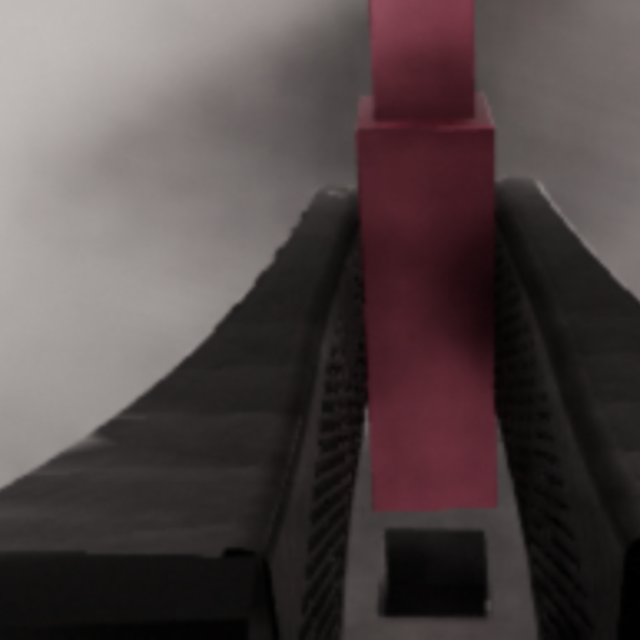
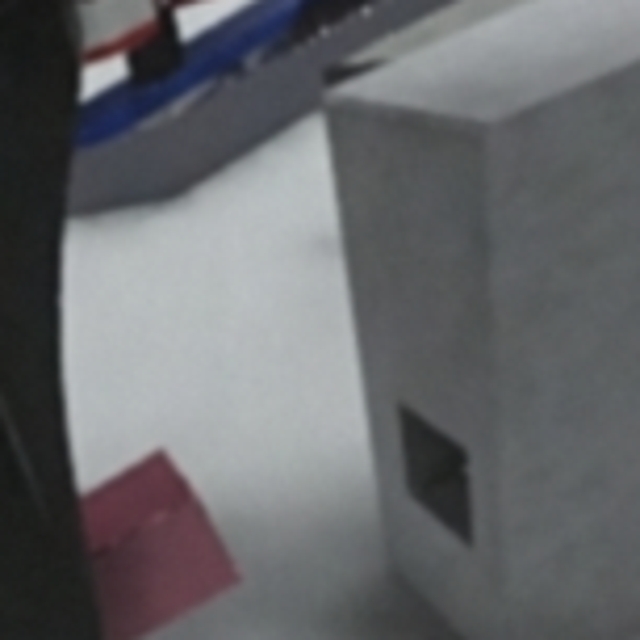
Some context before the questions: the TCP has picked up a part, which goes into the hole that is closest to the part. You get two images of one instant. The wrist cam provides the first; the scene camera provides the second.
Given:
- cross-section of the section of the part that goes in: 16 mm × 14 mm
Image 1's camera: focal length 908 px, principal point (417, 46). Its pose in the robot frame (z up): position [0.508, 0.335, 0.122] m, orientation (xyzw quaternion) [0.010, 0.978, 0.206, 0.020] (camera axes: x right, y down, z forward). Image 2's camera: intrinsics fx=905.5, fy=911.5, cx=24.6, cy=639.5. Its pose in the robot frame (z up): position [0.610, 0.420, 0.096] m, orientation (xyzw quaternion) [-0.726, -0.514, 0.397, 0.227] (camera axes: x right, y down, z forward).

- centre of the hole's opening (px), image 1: (433, 571)

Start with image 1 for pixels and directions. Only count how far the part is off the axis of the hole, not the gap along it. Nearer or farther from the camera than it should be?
nearer

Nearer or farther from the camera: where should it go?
farther
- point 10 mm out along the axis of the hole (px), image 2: (360, 503)
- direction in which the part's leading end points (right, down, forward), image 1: [0.03, 0.97, 0.24]

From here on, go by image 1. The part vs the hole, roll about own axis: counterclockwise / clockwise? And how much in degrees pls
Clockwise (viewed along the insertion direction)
counterclockwise, 3°

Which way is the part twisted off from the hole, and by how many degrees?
Counterclockwise, 3°
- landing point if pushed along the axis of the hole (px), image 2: (427, 420)

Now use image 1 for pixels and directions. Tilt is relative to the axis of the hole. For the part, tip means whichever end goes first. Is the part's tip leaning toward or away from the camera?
It's leaning toward the camera.

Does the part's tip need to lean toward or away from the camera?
It needs to lean away from the camera.
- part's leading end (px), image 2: (201, 512)
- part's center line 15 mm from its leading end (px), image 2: (99, 572)
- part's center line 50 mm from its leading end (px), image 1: (424, 125)
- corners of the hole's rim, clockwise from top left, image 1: (383, 528), (485, 529), (489, 618), (376, 616)
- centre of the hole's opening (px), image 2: (434, 474)
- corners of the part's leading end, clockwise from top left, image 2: (161, 445), (197, 493), (244, 582), (205, 527)
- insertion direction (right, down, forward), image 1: [0.03, 0.92, 0.40]
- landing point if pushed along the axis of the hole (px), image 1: (437, 618)
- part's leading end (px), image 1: (433, 473)
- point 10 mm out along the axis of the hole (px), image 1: (432, 526)

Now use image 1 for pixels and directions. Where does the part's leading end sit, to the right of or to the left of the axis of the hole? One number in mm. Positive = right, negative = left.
0.3
